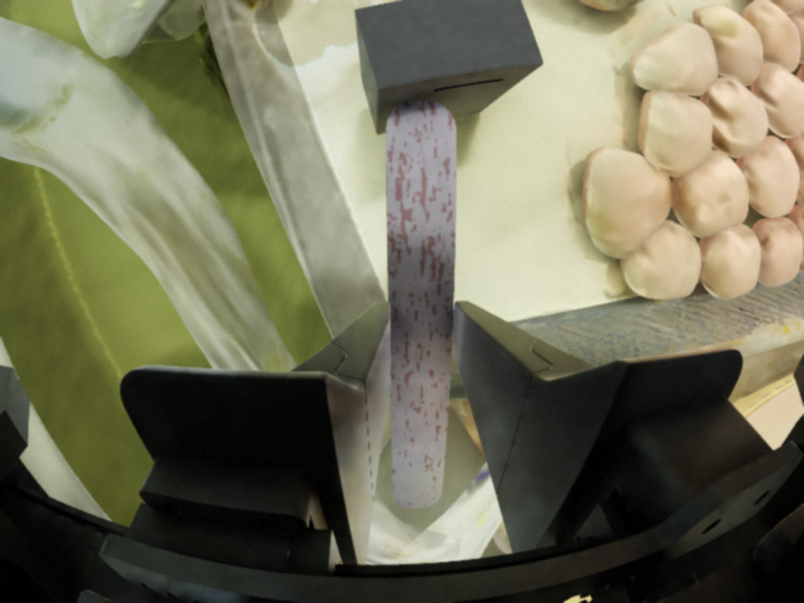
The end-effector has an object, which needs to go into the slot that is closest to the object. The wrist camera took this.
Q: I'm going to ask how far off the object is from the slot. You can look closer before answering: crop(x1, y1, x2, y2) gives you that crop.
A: crop(260, 20, 550, 310)
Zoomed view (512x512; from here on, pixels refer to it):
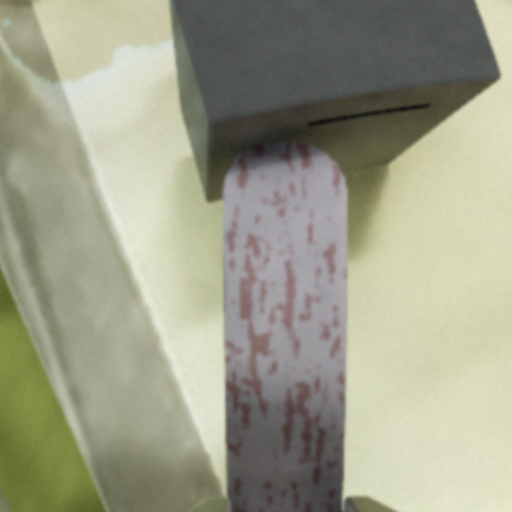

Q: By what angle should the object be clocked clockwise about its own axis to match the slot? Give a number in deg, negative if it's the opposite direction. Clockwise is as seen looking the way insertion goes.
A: -2

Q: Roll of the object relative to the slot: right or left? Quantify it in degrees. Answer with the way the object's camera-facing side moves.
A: right, 2 deg

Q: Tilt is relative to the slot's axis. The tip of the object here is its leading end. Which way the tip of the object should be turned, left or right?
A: It should be turned to the left.

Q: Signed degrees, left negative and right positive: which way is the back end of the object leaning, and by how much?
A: -14°

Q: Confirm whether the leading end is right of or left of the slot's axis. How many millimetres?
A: left, 14.3 mm
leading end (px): (285, 141)
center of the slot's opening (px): (370, 113)
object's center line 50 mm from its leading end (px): (286, 444)
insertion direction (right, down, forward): [-0.26, -0.93, -0.28]
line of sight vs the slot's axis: 76 deg
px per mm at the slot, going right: 6.3
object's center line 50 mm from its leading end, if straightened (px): (361, 435)
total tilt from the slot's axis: 15 deg
